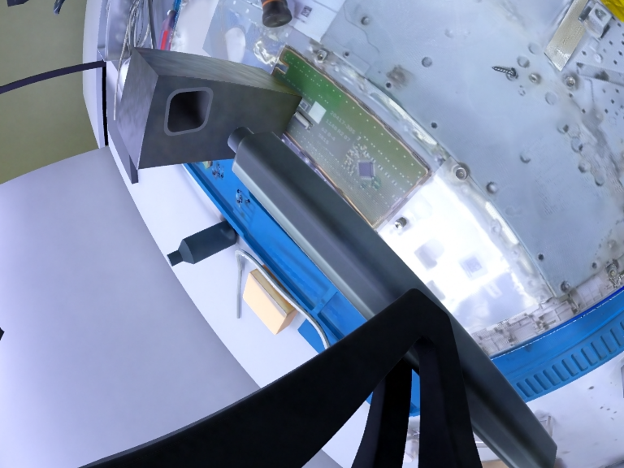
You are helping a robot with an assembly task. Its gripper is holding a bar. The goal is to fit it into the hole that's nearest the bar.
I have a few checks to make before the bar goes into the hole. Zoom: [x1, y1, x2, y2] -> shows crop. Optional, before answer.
[110, 20, 380, 290]
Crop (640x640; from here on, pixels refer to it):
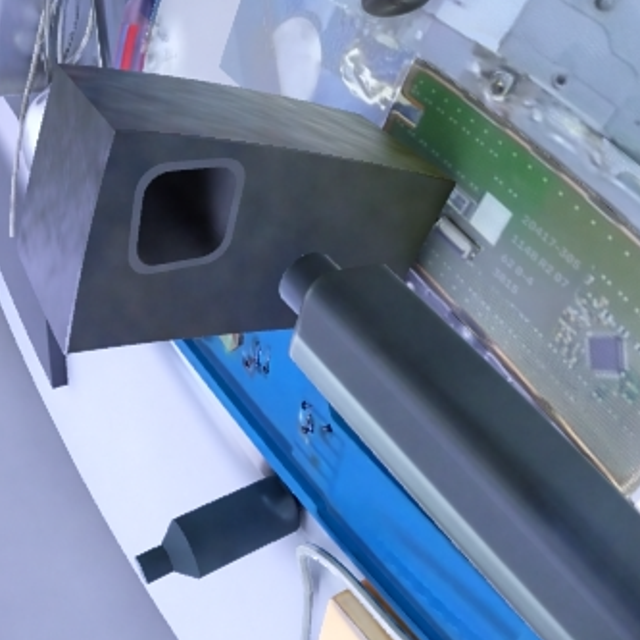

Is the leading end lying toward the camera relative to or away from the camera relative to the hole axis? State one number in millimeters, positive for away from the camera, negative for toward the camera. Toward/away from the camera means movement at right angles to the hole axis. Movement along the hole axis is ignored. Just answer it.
+5

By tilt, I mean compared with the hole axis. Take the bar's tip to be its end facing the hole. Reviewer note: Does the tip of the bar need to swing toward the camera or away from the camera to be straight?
The tip needs to swing 2° away from the camera.

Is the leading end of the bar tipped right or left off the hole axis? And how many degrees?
0 degrees

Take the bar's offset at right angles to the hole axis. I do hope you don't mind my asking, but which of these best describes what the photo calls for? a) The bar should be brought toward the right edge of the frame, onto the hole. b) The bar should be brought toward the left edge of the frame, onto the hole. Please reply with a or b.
b
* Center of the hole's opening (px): (186, 216)
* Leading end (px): (304, 276)
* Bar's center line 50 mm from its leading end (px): (522, 504)
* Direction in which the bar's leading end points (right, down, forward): [-0.66, -0.71, 0.24]
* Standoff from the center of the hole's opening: 26 mm
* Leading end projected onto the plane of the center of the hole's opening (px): (231, 202)
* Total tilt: 2 degrees
